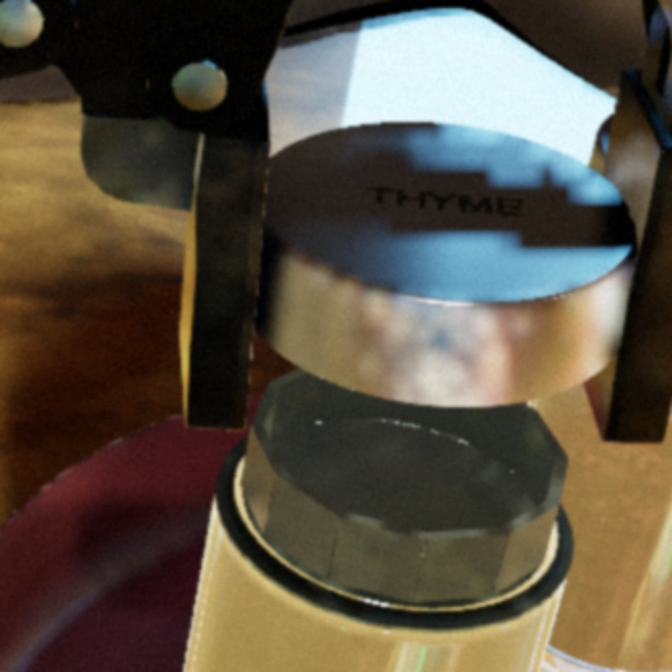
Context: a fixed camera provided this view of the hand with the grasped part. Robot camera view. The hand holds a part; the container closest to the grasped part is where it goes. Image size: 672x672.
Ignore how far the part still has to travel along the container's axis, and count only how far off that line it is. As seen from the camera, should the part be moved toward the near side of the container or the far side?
near

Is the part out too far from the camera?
Yes

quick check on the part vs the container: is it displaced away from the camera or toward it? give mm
away from the camera, 1 mm

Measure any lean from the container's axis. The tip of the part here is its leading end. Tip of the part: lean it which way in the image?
Left

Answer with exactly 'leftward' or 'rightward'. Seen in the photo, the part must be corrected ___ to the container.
rightward
